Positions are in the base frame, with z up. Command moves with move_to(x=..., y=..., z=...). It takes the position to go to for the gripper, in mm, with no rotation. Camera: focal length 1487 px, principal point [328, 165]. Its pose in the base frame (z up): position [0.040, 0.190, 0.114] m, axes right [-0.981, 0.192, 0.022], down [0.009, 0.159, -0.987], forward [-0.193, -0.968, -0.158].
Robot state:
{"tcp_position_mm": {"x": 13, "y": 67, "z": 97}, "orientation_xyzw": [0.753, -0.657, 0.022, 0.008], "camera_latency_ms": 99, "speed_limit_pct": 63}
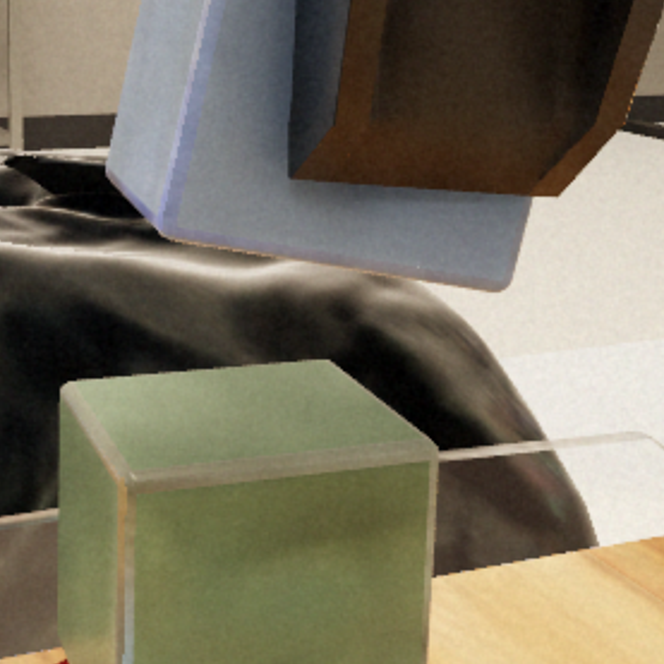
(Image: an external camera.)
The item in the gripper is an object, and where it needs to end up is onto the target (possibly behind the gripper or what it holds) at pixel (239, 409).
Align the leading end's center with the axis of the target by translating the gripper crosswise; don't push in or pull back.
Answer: move_to(x=16, y=54, z=97)
